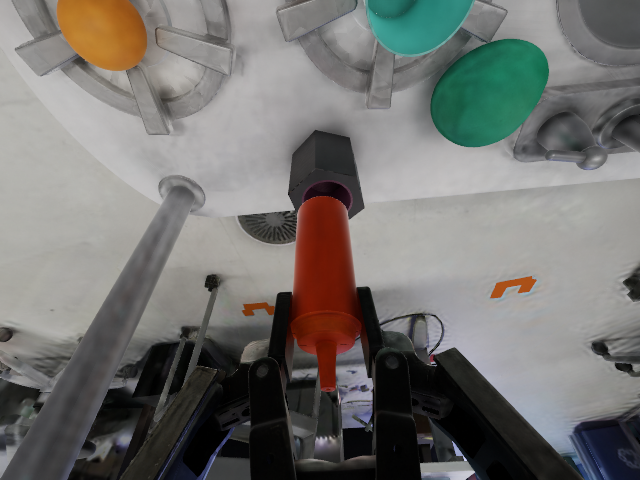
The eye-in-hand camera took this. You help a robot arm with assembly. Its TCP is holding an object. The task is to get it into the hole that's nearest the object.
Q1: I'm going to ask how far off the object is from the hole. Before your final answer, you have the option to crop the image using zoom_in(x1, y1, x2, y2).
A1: zoom_in(140, 100, 480, 440)
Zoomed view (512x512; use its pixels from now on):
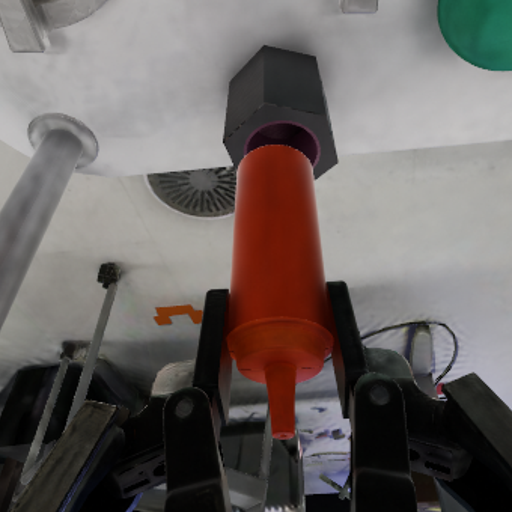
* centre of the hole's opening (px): (281, 153)
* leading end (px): (275, 174)
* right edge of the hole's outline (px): (317, 151)
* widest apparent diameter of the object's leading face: 76 px
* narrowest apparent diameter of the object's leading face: 58 px
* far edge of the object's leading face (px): (276, 201)
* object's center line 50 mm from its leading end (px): (277, 261)
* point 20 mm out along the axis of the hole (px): (283, 178)
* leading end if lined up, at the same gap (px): (283, 189)
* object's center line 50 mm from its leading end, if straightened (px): (277, 260)

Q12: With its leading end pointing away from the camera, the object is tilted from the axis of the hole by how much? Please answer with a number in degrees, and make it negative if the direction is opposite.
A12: -1

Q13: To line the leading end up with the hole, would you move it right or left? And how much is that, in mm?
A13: right, 3.7 mm

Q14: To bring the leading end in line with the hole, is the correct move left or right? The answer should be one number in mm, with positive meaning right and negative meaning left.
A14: 3.7

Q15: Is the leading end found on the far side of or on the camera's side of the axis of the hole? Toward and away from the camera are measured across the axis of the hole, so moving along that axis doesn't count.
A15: camera's side
